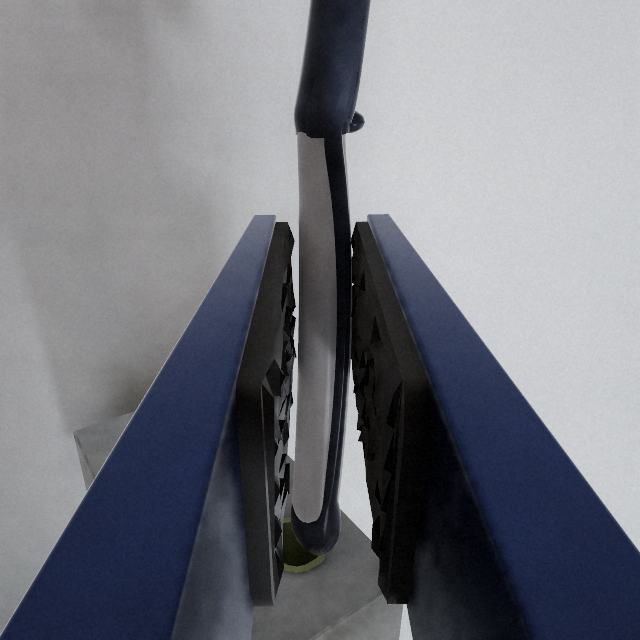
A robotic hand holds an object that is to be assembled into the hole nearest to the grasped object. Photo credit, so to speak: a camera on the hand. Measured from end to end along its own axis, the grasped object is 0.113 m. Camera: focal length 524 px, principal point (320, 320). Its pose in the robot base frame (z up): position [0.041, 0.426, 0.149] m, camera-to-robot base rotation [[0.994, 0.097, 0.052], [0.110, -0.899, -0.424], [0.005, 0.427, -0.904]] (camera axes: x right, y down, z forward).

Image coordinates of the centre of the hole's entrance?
(295, 542)

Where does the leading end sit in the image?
(315, 539)

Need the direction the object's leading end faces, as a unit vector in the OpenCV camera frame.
[-0.02, 0.90, 0.44]

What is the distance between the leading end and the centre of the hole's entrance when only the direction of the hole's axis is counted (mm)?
9.7

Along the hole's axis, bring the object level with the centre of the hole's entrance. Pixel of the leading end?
(314, 572)

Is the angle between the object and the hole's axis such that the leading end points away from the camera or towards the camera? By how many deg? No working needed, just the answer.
1° away

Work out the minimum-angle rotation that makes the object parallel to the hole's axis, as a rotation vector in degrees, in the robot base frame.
[-1, 0, 0]

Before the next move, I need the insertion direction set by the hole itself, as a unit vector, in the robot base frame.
[0.10, -1.00, 0.00]

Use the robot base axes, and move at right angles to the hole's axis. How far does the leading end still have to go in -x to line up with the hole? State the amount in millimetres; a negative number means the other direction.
4.5

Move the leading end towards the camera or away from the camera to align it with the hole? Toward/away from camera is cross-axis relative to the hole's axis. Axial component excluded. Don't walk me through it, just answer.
away

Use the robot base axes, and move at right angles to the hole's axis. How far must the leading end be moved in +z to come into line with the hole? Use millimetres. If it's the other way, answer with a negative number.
-7.9

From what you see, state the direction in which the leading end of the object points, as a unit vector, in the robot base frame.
[0.09, -1.00, -0.01]
